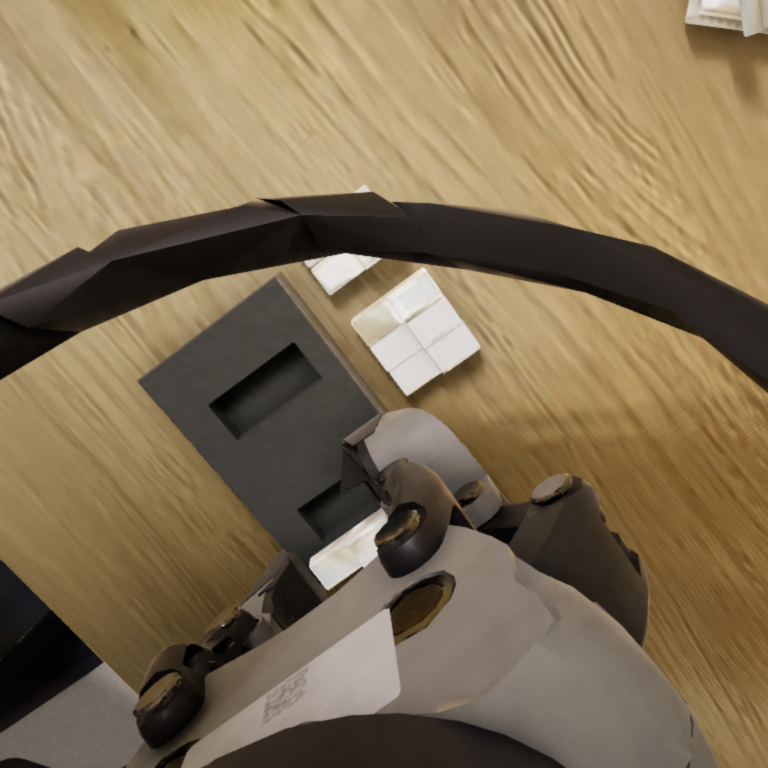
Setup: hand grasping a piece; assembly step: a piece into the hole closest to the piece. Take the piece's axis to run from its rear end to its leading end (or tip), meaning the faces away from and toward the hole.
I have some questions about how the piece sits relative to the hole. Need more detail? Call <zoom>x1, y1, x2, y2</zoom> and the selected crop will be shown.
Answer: <zoom>250, 390, 500, 640</zoom>
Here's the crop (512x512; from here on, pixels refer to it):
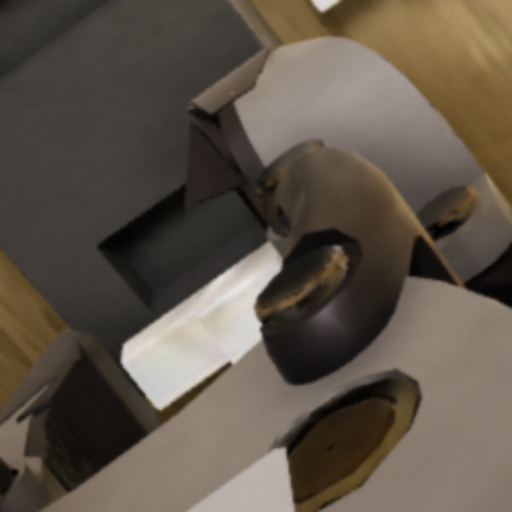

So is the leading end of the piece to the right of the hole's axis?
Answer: yes

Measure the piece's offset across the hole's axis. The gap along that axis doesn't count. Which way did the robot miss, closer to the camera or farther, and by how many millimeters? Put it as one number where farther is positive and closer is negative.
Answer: +11.5 mm

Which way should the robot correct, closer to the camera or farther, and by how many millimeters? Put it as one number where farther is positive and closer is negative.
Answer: -11.5 mm

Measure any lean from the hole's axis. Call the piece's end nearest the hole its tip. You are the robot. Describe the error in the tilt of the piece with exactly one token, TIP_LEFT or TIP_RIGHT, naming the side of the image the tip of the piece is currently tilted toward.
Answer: TIP_LEFT

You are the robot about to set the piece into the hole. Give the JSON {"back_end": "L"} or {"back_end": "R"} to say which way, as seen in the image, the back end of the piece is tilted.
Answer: {"back_end": "R"}

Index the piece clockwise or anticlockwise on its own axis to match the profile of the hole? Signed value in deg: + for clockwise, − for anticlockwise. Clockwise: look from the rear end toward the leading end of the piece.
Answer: -1.2

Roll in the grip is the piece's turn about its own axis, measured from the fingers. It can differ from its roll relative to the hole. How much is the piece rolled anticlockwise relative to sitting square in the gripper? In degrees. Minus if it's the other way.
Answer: -0.7

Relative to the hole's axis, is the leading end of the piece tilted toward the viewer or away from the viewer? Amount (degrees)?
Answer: 7.5° away
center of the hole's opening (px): (208, 222)
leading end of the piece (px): (215, 315)
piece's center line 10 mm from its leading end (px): (217, 344)
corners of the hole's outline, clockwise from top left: (95, 246), (266, 127), (322, 198), (152, 313)
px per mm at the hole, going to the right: 7.1
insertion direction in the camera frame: [-0.03, -0.26, 0.96]
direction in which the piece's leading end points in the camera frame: [-0.07, -0.14, 0.99]
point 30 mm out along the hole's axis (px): (202, 331)
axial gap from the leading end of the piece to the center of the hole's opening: 5.6 mm
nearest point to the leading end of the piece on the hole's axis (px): (207, 240)
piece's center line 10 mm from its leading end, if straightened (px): (214, 353)
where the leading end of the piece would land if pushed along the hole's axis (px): (216, 296)
